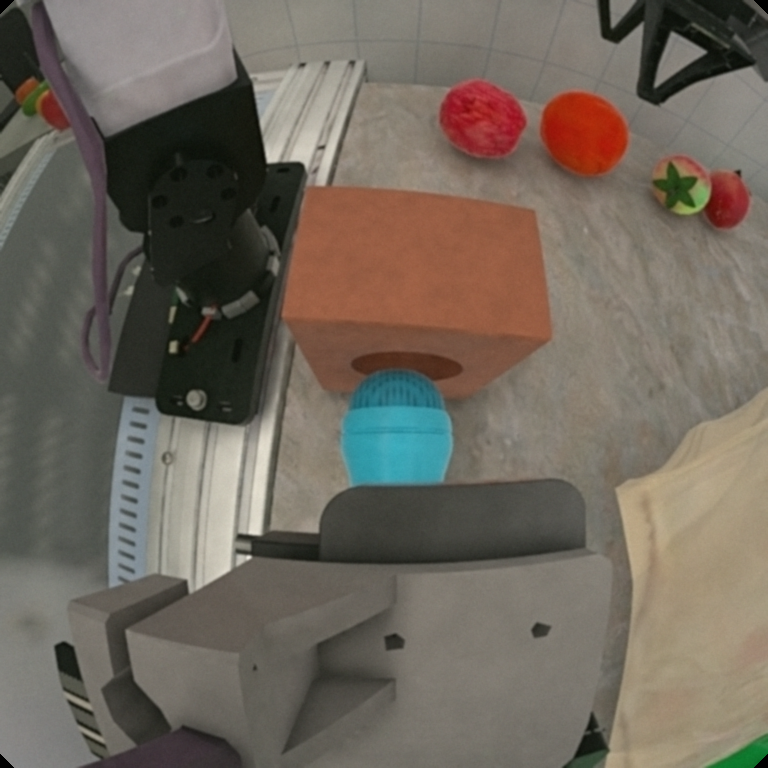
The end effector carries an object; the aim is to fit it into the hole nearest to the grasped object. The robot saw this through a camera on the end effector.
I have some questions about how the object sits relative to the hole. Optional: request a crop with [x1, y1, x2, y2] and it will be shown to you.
[300, 300, 510, 510]
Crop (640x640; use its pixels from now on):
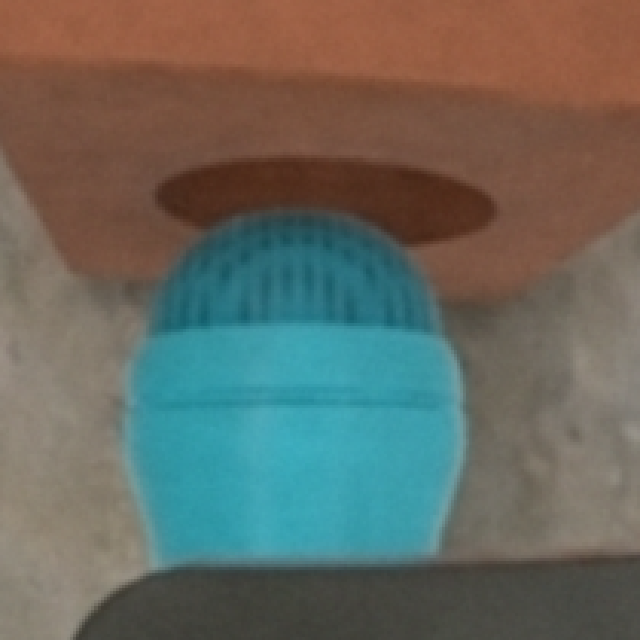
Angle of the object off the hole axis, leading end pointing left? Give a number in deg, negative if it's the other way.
3
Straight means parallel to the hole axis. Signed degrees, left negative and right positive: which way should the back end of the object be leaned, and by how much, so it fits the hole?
-3°
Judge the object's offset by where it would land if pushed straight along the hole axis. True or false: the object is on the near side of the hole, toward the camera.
False
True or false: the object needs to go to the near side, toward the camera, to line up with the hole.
True
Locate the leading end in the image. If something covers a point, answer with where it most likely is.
(294, 217)
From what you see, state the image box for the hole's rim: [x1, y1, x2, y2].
[153, 156, 497, 249]
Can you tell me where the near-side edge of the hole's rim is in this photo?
(330, 157)
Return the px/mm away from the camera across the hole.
1.9
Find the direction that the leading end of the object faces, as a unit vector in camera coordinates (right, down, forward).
[0.00, -0.98, 0.22]
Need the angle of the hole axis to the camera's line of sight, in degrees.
75°
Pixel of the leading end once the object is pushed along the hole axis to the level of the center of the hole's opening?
(294, 215)
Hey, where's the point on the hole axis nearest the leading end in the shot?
(325, 211)
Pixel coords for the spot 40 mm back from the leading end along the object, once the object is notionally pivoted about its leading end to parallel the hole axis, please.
(278, 498)
